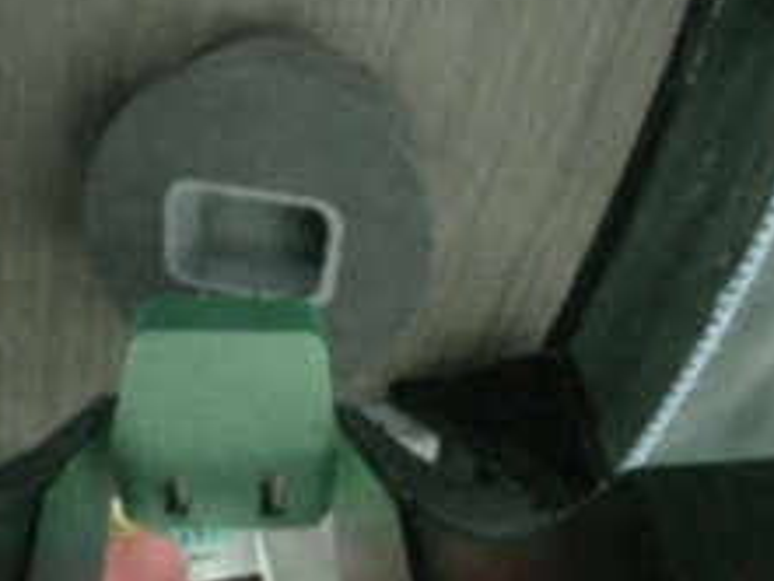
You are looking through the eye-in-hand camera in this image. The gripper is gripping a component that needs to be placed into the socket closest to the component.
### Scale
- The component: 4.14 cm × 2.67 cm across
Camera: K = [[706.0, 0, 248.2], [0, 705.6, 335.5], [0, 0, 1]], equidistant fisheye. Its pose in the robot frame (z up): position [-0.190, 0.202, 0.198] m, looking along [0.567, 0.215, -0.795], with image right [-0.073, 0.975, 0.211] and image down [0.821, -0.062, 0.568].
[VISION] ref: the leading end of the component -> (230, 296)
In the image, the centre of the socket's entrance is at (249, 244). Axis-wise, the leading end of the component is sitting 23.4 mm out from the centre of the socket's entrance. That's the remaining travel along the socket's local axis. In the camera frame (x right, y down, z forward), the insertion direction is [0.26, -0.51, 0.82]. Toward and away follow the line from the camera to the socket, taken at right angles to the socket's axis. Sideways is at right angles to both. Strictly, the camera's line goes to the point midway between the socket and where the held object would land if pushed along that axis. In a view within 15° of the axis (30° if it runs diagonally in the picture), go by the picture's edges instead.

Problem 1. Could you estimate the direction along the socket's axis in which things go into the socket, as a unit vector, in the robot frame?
[0.03, 0.46, -0.89]
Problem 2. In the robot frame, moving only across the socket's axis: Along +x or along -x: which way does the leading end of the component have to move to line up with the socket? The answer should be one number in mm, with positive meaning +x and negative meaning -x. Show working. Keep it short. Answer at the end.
Move right ≈ -3.0 mm, along [0.40, 0.81, 0.43]
Move farther from the camera ≈ -2.5 mm, along [0.92, -0.37, -0.16]
x: -3.0 × 0.4 + -2.5 × 0.92 = -3.5 mm
=> -3.5
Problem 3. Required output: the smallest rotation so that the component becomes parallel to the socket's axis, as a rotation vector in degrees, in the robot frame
[15, -6, -3]
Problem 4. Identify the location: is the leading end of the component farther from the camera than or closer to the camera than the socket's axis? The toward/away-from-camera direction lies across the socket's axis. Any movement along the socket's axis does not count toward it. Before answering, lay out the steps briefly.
Leading end at (230, 296), socket at (249, 244)
Gap along the axis ≈ 23.4 mm
Pushed straight in, it lands at (254, 257)
Its miss has a component of 8.1 px farther from the camera
Scale that way ≈ 3.19 px/mm
Offset = 8.1 / 3.19 = 2.5 mm
=> Farther
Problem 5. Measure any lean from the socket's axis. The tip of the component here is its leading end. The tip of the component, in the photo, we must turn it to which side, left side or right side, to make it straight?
right
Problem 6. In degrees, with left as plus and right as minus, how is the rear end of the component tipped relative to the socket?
-17°
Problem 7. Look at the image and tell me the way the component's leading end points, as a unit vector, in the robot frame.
[-0.09, 0.21, -0.97]
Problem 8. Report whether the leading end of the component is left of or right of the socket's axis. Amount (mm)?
3.0 mm right
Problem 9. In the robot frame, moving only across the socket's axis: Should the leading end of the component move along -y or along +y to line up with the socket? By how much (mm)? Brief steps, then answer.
Move right ≈ -3.0 mm, along [0.40, 0.81, 0.43]
Move farther from the camera ≈ -2.5 mm, along [0.92, -0.37, -0.16]
y: -3.0 × 0.81 + -2.5 × -0.37 = -1.5 mm
=> 1.5 mm -y
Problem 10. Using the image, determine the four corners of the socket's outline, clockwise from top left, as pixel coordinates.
(176, 185), (332, 210), (319, 303), (174, 275)
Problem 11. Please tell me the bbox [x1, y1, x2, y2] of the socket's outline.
[174, 185, 332, 303]
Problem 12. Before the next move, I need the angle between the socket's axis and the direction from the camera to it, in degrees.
28
